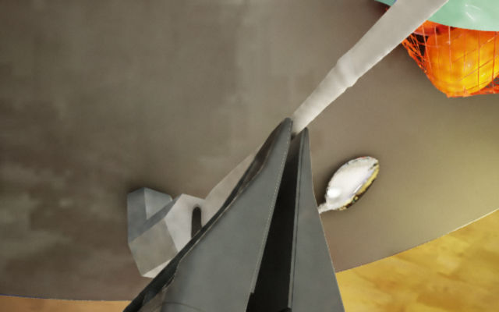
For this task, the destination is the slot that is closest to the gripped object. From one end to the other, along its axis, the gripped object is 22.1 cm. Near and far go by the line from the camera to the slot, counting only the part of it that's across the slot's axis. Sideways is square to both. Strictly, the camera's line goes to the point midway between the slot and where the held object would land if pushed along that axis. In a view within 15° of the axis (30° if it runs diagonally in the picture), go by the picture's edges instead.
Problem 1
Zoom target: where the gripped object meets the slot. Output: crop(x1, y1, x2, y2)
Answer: crop(150, 170, 260, 280)
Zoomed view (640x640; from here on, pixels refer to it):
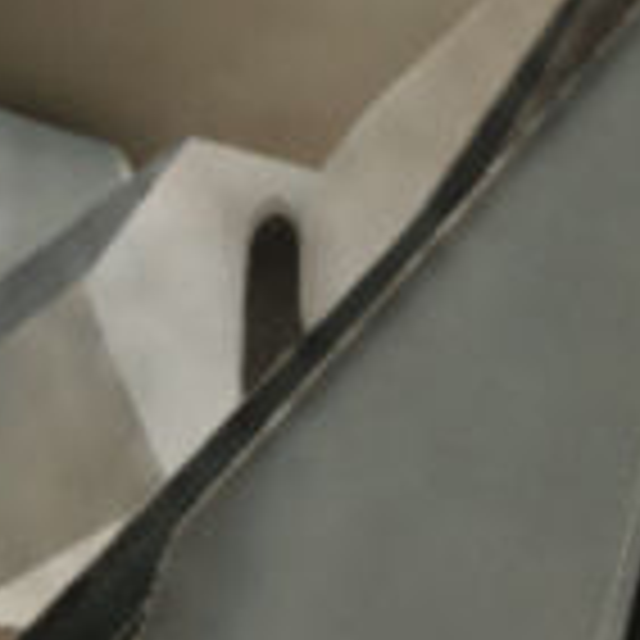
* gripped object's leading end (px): (311, 289)
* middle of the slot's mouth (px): (274, 327)
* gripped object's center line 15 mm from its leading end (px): (384, 212)
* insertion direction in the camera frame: [-0.59, 0.43, 0.68]
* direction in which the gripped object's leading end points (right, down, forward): [-0.49, 0.54, 0.69]
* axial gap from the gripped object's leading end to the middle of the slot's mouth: 1.7 mm
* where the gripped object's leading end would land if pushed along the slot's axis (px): (301, 295)
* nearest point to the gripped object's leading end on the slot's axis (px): (284, 321)

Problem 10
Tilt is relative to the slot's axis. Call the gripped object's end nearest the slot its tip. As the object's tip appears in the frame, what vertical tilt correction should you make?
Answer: Tip tilted up

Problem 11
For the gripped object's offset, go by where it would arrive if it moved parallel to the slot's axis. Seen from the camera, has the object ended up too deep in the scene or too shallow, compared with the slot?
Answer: Too deep

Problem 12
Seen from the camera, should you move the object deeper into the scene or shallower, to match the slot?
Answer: Shallower

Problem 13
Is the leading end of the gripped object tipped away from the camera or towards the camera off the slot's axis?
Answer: away
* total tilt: 8 degrees
